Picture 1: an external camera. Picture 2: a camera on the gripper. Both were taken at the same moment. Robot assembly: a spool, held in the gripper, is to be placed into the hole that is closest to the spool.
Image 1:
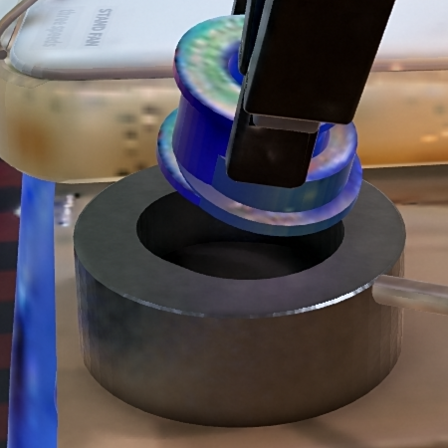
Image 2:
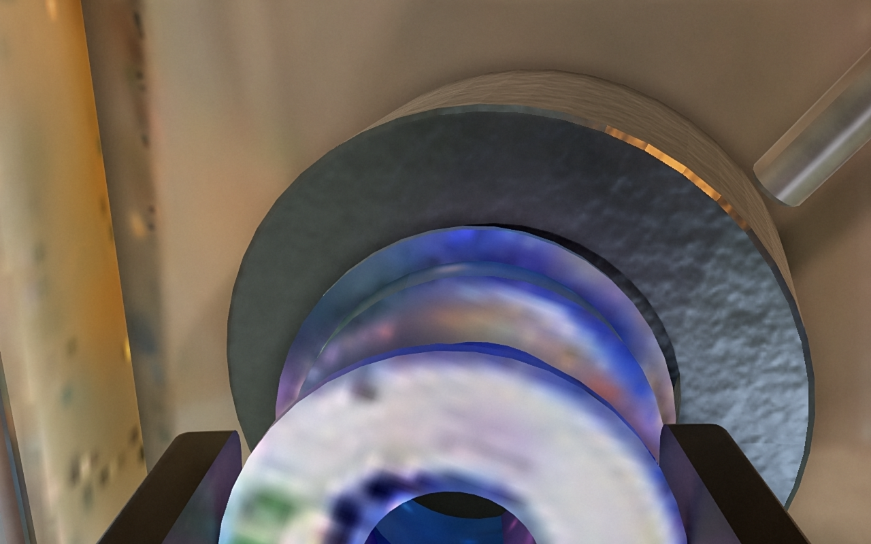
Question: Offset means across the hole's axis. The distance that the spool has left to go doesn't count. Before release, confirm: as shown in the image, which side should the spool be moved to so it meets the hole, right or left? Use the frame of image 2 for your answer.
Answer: Right

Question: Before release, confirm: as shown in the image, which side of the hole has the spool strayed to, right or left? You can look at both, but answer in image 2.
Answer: Left

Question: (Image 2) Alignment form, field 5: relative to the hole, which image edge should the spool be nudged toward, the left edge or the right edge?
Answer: Right edge

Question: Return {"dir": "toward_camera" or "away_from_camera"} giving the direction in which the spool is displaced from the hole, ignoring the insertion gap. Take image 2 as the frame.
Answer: {"dir": "toward_camera"}

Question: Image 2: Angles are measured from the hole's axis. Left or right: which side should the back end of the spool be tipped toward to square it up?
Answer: Left

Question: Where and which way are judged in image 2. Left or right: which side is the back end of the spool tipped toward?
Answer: Right

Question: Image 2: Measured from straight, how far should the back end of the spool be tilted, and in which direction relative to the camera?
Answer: 15.9°, away from the camera

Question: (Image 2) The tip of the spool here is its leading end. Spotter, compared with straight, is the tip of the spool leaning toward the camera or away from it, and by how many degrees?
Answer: Away from the camera, 15.9°

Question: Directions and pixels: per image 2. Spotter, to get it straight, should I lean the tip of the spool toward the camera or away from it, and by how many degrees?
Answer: Toward the camera, 15.9°
